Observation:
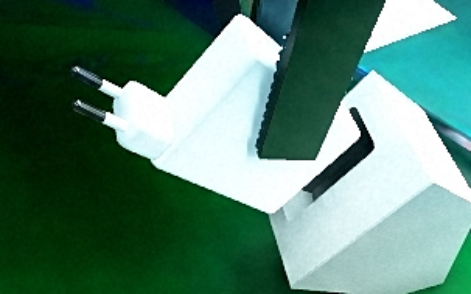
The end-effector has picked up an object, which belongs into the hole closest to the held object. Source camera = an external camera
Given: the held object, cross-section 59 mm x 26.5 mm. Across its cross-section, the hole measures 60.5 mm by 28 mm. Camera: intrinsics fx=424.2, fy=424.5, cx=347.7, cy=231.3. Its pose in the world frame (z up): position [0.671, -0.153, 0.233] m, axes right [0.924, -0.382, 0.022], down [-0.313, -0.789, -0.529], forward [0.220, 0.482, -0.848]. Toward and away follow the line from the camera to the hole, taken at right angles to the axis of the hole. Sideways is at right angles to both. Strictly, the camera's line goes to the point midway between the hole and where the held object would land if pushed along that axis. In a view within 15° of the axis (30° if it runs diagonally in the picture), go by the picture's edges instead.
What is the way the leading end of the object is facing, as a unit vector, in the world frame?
[0.61, -0.05, -0.79]
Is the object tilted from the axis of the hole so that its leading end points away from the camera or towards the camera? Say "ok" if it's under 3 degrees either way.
ok
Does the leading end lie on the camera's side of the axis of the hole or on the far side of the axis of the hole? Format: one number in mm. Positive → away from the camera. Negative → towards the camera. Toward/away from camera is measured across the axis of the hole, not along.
+0.6
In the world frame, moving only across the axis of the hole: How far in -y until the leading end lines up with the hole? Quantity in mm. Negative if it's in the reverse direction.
+0.8
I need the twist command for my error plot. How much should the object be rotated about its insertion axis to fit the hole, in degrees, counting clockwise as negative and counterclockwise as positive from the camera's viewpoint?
-5°
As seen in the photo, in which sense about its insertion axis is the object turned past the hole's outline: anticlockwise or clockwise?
anticlockwise
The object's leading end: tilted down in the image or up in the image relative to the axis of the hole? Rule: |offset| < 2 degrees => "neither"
down
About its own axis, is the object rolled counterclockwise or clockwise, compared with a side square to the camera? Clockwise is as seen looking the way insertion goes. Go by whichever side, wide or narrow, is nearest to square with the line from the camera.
clockwise
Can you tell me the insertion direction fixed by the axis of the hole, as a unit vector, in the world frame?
[0.69, 0.00, -0.72]
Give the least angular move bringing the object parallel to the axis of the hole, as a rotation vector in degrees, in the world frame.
[2, -6, 2]
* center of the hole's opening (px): [320, 166]
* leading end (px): [307, 159]
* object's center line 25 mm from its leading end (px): [269, 136]
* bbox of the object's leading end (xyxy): [259, 101, 363, 216]
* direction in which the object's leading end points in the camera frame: [0.57, 0.26, 0.78]
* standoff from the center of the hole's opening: 8.6 mm
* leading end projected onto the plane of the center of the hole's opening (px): [319, 164]
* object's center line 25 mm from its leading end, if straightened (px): [266, 142]
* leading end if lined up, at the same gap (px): [307, 160]
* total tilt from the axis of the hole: 6 degrees
